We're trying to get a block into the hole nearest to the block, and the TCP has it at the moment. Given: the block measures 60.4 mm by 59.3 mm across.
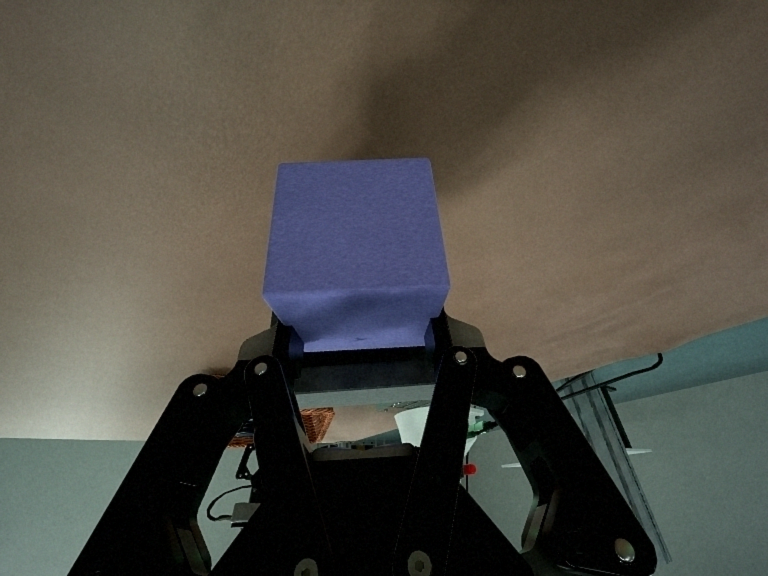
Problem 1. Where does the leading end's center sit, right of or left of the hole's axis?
right
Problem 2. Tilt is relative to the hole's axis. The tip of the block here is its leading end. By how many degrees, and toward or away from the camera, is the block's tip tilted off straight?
5.6 degrees, away from the camera.
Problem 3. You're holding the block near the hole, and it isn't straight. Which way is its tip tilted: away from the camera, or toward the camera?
away
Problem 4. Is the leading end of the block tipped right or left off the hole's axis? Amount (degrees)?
0.2° left
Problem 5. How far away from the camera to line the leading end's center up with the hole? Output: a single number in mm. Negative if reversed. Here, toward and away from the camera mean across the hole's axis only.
-2
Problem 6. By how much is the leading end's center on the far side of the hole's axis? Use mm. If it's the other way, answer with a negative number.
2
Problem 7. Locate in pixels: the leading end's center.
(364, 294)
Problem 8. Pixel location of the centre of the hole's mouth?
(350, 310)
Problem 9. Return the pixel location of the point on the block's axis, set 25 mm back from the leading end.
(361, 270)
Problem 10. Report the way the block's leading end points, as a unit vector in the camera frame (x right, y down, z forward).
[0.00, 0.45, 0.89]
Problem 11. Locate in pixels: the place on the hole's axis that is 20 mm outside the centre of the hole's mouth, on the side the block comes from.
(346, 290)
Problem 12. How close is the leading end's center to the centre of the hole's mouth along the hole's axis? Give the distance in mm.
10 mm
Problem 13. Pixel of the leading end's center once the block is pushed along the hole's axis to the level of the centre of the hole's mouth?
(365, 303)
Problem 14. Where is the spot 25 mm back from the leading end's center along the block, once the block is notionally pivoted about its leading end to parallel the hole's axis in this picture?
(360, 266)
